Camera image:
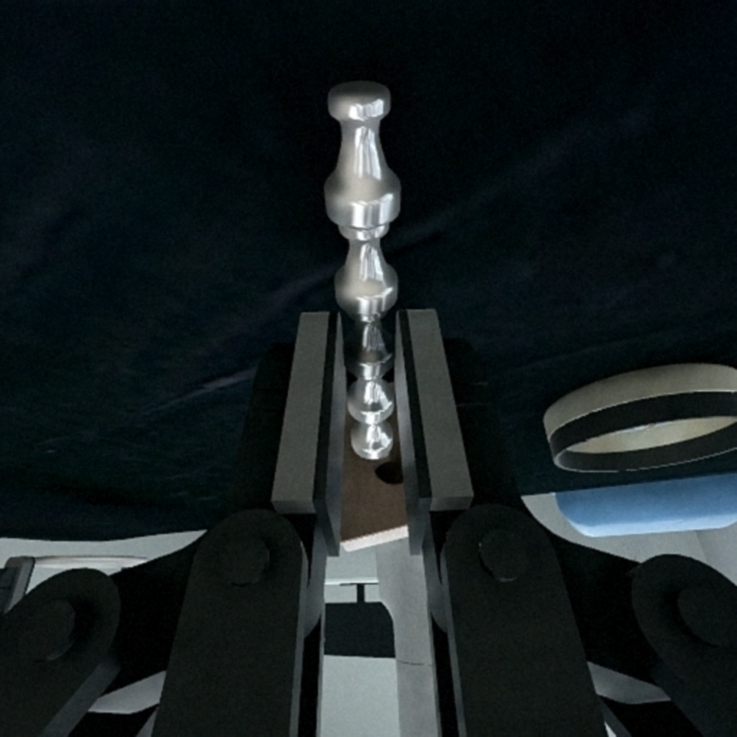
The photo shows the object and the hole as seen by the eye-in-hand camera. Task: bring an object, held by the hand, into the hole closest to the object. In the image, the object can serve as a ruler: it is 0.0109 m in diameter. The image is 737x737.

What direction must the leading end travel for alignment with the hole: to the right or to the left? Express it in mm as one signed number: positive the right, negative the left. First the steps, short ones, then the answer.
Leading end at (372, 441), hole at (393, 462)
Gap along the axis ≈ 21.4 mm
Pushed straight in, it lands at (372, 463)
Its miss has a component of 21.2 px to the left
Scale that way ≈ 3.21 px/mm
Offset = 21.2 / 3.21 = 6.6 mm
Final answer: 6.6
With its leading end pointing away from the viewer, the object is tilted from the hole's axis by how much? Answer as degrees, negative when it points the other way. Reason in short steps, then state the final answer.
Leading end at (372, 441)
50 mm back along its center line: (366, 290)
If it were straight, that would be at (370, 345)
The difference has a component of 58.9 px away from the viewer
At about 4.91 px/mm, that's 58.9 / 4.91 = 12.0 mm
Its rear end leans asin(12.0 / 50) = 14° that way, so its leading end points toward the viewer
Final answer: -14
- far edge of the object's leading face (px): (374, 424)
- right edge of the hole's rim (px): (415, 464)
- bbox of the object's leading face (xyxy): [351, 424, 392, 460]
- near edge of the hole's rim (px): (392, 484)
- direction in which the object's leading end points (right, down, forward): [0.03, 0.67, 0.75]
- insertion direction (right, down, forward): [0.01, 0.47, 0.88]
